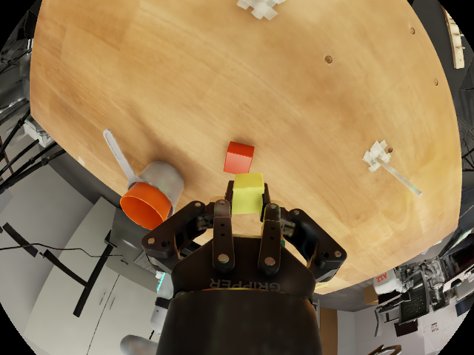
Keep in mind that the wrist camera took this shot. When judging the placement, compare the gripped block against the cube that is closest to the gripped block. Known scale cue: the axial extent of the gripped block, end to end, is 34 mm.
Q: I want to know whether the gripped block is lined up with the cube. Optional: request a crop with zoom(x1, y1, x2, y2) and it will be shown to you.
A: zoom(210, 130, 320, 240)
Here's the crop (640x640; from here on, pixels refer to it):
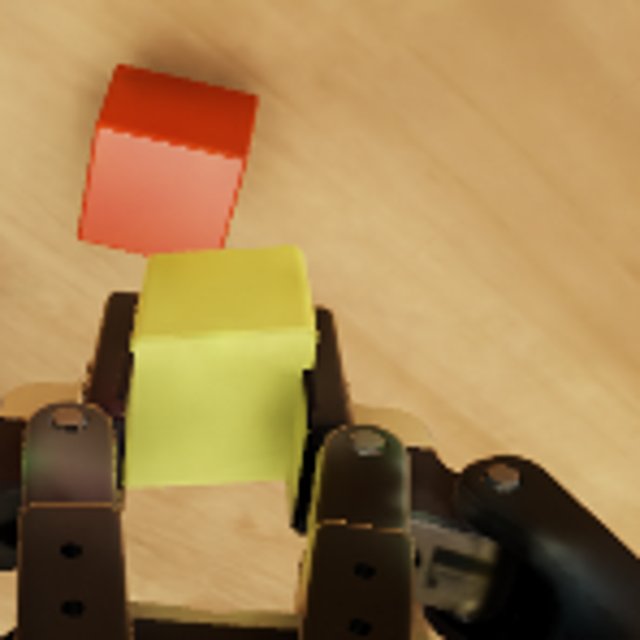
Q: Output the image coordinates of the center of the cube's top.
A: (157, 202)
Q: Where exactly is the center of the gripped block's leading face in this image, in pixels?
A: (216, 317)
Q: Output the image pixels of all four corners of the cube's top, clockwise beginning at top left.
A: (93, 123), (248, 158), (217, 275), (74, 242)
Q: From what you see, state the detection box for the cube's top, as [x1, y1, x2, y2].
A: [74, 123, 248, 275]
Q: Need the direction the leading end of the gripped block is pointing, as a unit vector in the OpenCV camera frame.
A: [0.06, -0.40, 0.91]
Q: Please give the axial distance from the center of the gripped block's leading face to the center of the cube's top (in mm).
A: 37.9 mm
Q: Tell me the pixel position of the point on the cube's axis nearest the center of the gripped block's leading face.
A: (126, 316)
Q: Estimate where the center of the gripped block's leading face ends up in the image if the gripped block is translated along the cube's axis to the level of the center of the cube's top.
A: (237, 201)
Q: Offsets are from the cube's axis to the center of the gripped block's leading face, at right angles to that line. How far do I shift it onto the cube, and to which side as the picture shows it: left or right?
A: 16.5 mm to the left
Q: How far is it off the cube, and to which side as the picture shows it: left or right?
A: 16.5 mm to the right
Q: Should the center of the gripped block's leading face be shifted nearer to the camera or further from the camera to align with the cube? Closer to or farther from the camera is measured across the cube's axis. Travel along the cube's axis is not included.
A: Further
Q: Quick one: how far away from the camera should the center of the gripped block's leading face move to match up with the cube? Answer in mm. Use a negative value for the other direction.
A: 4.8
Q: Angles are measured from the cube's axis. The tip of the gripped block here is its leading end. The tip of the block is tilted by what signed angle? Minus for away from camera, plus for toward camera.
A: -16°
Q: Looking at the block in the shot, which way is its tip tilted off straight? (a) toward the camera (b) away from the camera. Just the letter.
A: b
